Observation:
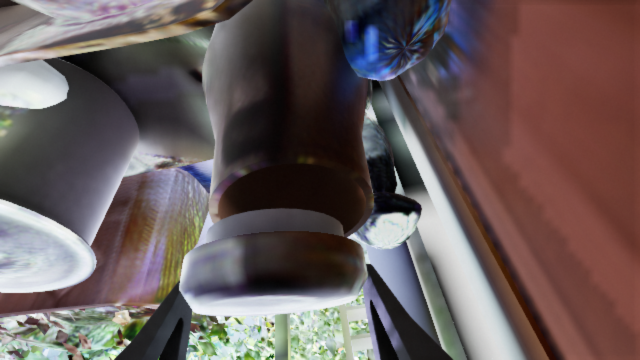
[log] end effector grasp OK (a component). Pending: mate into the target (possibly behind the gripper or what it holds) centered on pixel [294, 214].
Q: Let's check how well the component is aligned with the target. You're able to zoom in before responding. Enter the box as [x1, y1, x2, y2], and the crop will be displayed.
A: [140, 80, 420, 360]
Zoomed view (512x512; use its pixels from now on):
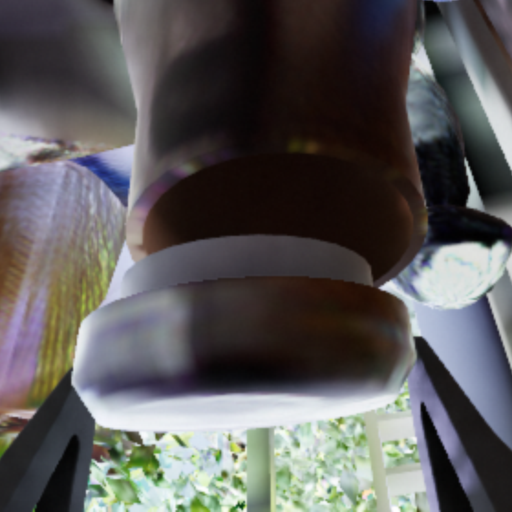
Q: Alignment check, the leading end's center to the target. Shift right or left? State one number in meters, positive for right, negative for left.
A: 0.0086
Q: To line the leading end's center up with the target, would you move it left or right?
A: right
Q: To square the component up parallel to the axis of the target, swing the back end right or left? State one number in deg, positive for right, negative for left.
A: 0
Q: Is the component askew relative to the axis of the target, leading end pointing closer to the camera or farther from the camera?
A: closer
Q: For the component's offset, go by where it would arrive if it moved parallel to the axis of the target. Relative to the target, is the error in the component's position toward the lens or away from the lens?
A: Away from the lens
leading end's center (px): (251, 285)
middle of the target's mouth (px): (281, 245)
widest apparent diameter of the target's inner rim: 269 px
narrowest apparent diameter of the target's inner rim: 156 px
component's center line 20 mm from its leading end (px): (252, 361)
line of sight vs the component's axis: 71°
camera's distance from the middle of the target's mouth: 14.3 cm
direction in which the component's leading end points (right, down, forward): [-0.09, -0.86, 0.50]
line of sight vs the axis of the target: 56°
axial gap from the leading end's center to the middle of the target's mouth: 0.0070 m
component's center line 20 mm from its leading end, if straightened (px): (251, 357)
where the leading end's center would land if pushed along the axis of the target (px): (251, 263)
